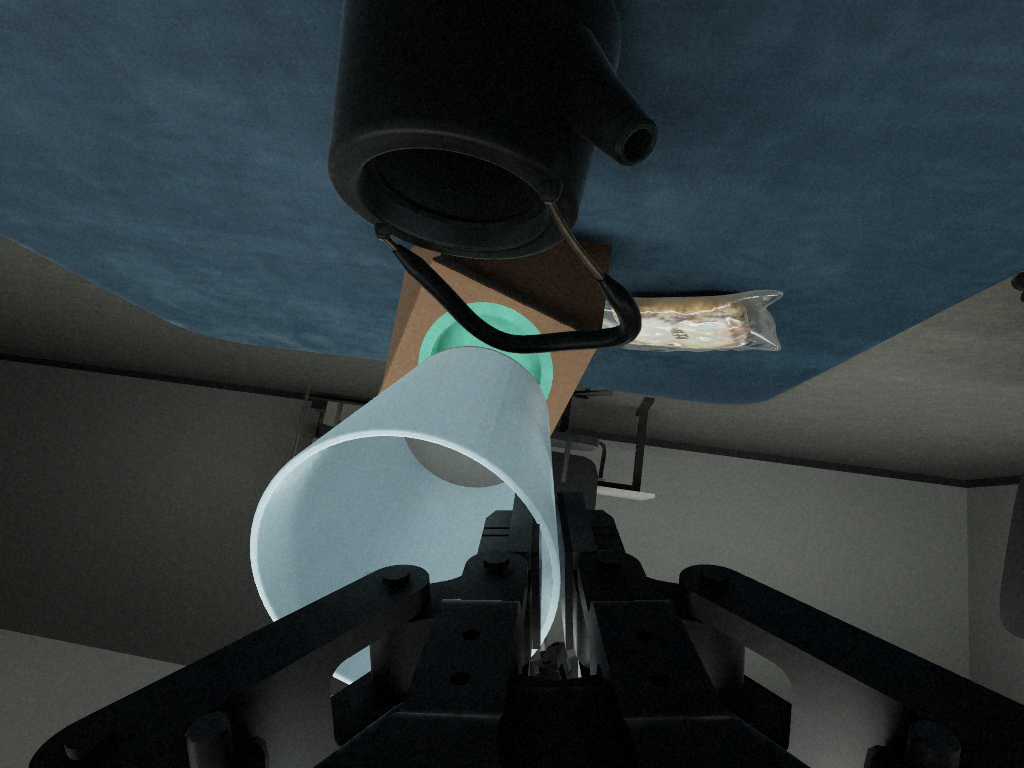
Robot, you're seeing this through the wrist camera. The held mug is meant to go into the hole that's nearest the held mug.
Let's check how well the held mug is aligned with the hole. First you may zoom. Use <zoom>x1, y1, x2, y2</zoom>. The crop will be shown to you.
<zoom>300, 190, 770, 660</zoom>
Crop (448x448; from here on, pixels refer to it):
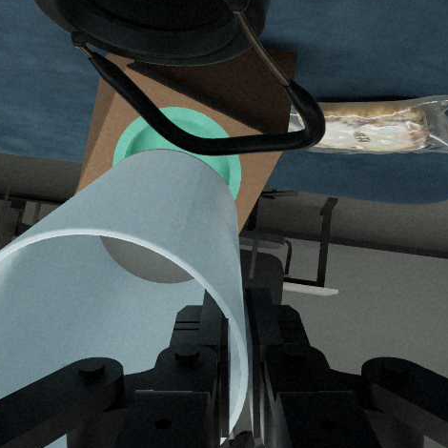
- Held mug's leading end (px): (164, 219)
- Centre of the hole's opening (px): (175, 172)
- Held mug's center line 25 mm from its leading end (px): (154, 242)
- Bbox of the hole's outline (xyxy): [123, 118, 229, 223]
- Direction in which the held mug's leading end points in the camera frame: [0.10, -0.30, 0.95]
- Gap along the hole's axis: 93.2 mm
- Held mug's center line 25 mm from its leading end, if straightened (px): (150, 241)
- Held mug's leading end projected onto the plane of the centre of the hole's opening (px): (200, 164)
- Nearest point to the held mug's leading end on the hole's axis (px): (132, 229)

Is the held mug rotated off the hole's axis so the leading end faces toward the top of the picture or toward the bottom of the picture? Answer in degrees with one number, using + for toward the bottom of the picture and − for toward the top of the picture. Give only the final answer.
0

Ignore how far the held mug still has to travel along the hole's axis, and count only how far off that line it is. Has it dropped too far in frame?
No

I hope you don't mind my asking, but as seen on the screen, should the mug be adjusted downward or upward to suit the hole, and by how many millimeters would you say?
Downward, 5.6 mm

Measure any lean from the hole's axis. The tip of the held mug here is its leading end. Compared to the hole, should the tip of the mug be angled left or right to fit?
Right.

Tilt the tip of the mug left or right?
Right

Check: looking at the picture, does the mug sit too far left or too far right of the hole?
Too far right

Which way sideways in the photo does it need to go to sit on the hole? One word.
left
